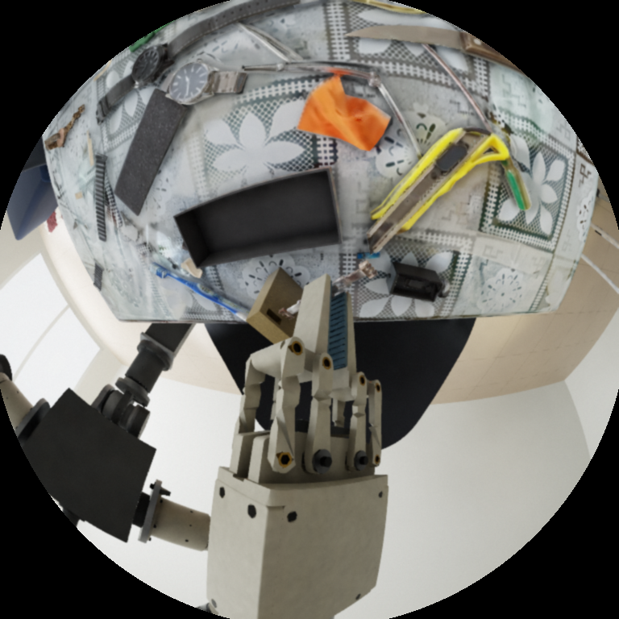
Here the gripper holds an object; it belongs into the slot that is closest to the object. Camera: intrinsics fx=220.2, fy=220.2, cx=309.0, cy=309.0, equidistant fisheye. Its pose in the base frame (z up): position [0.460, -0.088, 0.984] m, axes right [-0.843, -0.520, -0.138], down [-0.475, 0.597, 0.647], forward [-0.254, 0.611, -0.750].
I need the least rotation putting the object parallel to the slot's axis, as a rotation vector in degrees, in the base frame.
[5, -2, -1]
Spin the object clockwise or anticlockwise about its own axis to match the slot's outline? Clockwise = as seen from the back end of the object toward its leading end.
Clockwise
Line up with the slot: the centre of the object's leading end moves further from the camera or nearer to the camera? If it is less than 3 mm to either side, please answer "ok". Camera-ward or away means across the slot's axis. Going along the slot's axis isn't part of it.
ok
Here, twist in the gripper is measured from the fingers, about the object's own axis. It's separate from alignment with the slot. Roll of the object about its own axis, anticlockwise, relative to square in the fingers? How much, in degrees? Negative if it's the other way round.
2
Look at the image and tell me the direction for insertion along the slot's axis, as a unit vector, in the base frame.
[0.31, 0.95, 0.00]
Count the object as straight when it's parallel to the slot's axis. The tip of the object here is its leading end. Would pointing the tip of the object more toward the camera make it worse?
No
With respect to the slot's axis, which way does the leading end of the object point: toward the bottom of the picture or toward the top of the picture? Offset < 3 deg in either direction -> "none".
none
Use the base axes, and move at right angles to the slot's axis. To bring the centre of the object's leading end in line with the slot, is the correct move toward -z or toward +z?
-z
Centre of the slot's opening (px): (274, 316)
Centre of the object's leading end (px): (284, 315)
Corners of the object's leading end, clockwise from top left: (278, 309), (290, 316), (289, 320), (278, 313)
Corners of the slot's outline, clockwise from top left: (268, 307), (281, 319), (279, 325), (266, 313)
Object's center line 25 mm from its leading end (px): (306, 303)
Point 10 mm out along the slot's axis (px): (282, 311)
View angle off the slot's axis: 51 deg
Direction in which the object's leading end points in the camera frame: [-0.73, 0.37, 0.58]
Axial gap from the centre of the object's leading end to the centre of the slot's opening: 12 mm
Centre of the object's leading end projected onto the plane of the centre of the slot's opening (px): (274, 320)
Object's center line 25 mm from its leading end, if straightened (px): (307, 301)
